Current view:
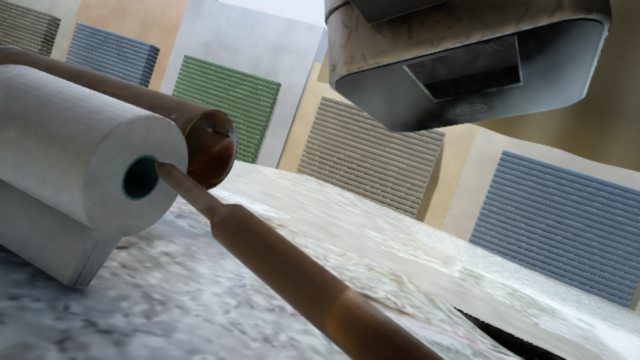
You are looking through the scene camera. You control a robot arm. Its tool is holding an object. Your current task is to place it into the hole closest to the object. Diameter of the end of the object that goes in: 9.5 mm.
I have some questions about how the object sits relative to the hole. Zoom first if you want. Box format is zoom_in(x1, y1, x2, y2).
zoom_in(90, 70, 320, 300)
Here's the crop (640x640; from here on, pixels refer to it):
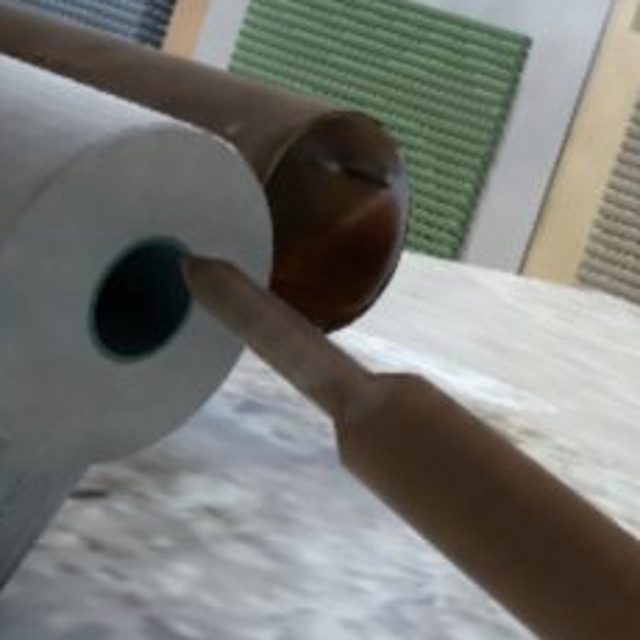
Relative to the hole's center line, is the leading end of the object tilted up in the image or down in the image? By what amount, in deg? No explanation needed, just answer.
Up, 11°
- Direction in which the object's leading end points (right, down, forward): [-0.74, -0.46, 0.49]
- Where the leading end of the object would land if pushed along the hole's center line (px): (164, 247)
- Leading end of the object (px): (175, 251)
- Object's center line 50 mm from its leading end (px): (545, 553)
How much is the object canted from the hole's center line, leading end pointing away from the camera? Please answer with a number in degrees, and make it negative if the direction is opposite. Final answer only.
+9
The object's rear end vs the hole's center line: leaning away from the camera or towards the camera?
Towards
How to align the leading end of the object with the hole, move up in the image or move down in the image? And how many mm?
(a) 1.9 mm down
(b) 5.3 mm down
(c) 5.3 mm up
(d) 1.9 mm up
b
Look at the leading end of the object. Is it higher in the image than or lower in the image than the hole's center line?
Higher
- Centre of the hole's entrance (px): (146, 300)
